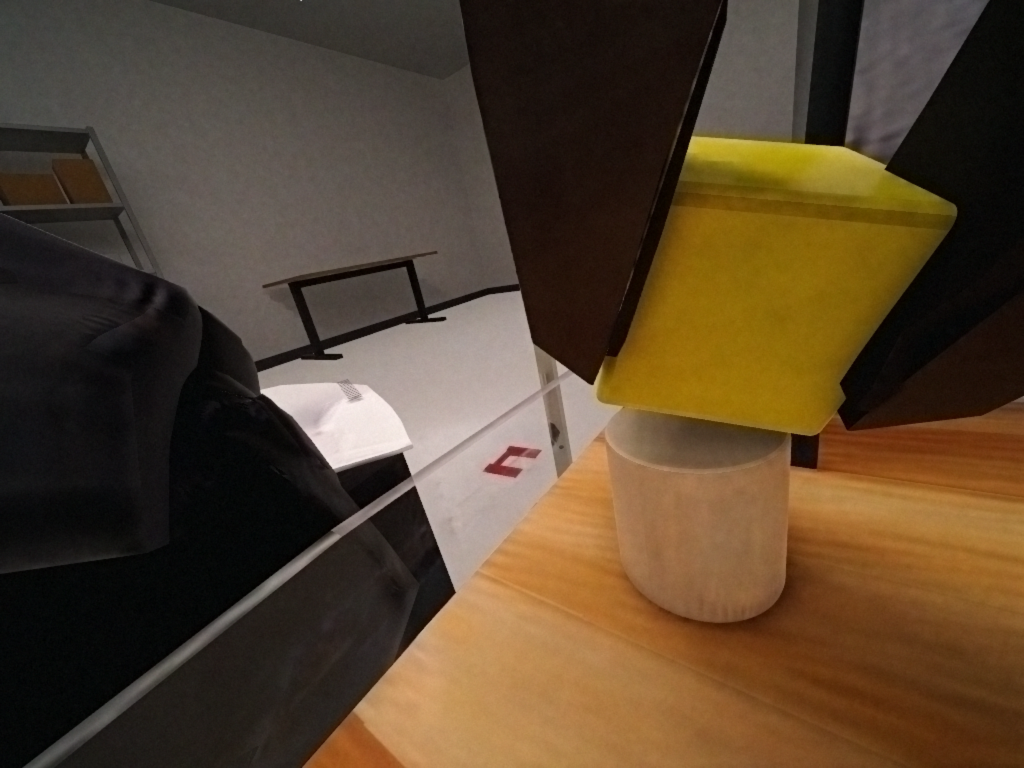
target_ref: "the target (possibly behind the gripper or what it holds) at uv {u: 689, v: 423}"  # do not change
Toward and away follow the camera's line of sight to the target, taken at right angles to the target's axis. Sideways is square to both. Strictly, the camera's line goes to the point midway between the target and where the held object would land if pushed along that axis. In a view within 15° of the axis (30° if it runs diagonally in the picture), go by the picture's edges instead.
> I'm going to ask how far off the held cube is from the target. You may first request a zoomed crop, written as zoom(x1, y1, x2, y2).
zoom(390, 120, 930, 660)
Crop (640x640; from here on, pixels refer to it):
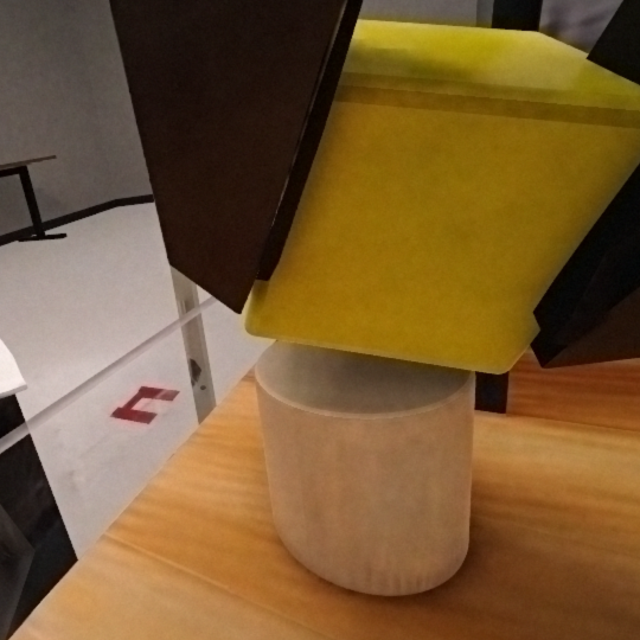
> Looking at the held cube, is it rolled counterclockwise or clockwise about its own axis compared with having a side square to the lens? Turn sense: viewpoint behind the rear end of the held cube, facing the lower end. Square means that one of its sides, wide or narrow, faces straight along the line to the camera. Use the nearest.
counterclockwise
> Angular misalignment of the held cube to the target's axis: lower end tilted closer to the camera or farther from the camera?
farther
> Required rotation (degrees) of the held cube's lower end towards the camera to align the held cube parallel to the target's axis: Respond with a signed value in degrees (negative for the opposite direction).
17
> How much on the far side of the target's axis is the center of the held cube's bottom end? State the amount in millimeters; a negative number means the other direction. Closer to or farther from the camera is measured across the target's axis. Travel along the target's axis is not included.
1
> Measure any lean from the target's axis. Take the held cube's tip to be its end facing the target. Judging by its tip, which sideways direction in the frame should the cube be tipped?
Right
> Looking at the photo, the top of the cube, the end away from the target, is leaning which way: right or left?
right
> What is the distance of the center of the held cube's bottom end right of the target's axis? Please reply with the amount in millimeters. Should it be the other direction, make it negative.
0
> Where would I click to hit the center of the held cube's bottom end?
(352, 282)
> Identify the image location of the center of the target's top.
(354, 359)
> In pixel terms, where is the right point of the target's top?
(474, 358)
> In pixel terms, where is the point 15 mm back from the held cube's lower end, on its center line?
(394, 180)
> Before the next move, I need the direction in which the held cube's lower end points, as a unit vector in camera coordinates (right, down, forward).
[-0.03, 0.75, 0.66]
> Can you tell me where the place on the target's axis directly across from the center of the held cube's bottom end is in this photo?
(350, 284)
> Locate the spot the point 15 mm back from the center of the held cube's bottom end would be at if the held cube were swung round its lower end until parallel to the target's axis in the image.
(346, 171)
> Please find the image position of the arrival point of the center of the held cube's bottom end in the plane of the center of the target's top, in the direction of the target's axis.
(356, 357)
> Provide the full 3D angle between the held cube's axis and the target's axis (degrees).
25
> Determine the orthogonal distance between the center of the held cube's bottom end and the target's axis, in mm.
1
